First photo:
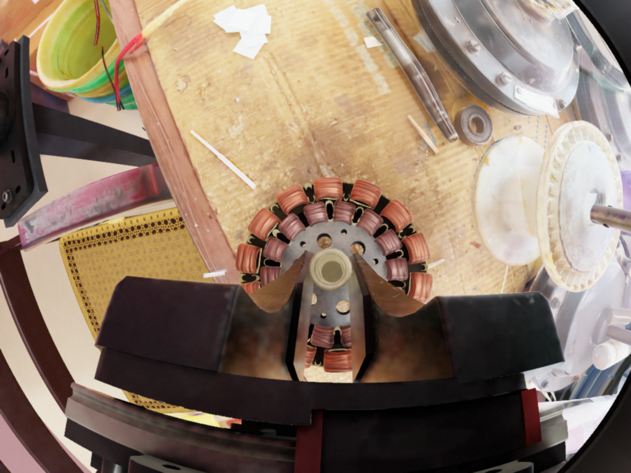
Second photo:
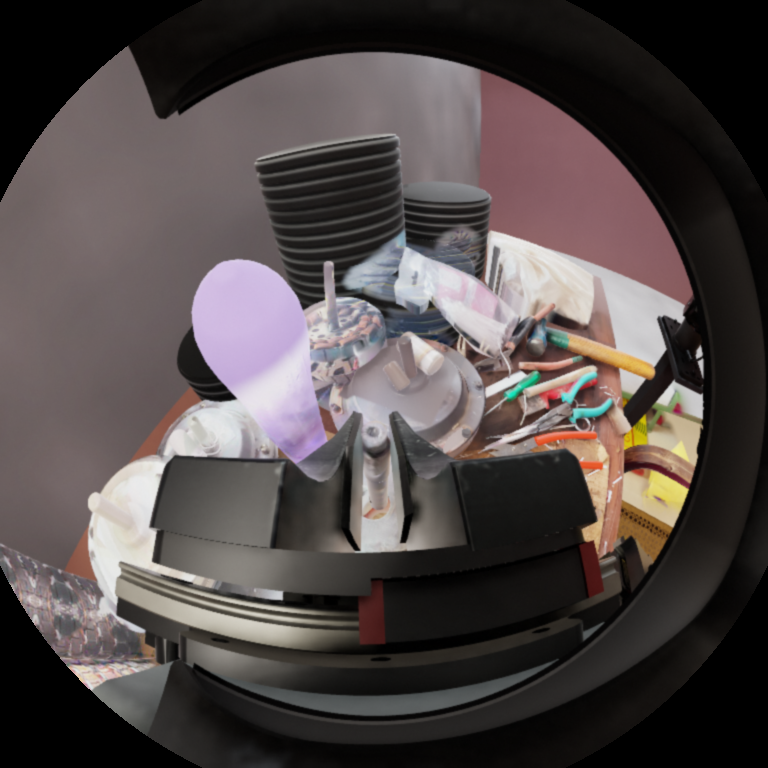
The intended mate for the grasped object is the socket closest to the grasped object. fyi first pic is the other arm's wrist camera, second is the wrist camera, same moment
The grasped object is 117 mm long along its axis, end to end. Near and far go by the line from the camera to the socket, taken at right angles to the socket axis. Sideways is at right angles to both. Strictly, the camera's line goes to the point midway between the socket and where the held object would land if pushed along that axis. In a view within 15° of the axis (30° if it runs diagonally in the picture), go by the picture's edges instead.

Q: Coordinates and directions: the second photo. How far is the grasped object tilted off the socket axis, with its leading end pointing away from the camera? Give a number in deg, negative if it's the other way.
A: 2
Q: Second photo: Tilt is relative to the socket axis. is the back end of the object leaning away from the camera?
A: no
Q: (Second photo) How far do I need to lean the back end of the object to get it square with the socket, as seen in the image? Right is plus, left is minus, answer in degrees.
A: -4°
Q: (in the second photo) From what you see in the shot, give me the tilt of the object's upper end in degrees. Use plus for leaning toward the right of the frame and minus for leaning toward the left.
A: 4°
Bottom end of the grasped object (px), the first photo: (594, 213)
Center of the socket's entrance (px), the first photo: (592, 207)
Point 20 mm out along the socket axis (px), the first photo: (613, 210)
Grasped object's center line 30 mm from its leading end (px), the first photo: (626, 220)
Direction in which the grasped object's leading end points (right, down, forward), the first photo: [-0.02, -0.21, 0.98]
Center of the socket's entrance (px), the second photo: (373, 503)
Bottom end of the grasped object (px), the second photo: (378, 502)
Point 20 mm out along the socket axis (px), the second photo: (370, 496)
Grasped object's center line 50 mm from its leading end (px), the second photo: (377, 481)
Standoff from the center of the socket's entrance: 0.3 cm
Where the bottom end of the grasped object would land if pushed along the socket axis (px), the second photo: (379, 503)
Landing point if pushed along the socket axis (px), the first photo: (590, 213)
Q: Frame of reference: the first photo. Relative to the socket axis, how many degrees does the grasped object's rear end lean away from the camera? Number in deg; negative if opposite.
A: -3
